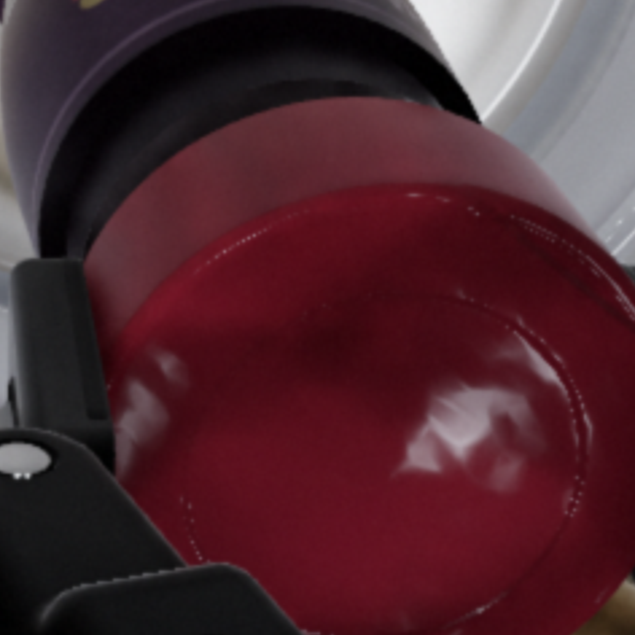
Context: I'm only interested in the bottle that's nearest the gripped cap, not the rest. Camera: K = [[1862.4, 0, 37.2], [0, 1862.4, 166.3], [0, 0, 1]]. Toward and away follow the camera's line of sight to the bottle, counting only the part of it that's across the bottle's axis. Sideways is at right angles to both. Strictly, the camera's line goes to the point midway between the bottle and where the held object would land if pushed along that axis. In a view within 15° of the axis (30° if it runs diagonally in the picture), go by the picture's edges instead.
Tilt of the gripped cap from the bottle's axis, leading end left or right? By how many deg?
right, 1°
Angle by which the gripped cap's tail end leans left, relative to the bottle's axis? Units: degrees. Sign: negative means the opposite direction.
1
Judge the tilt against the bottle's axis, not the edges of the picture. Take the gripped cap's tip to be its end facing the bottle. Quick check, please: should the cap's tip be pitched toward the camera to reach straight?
Yes
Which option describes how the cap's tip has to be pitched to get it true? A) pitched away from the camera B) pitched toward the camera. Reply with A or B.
B
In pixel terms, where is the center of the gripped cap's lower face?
(332, 351)
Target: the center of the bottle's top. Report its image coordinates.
(293, 276)
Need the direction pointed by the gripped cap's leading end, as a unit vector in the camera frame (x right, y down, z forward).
[-0.05, -0.38, 0.92]
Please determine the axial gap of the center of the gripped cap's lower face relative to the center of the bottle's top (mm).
13.9 mm
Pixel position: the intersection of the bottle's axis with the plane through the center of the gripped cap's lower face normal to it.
(328, 352)
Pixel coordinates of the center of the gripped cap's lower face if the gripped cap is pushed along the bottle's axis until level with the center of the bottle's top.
(297, 276)
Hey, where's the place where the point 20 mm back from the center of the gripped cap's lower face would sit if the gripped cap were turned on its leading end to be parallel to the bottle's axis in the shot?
(393, 481)
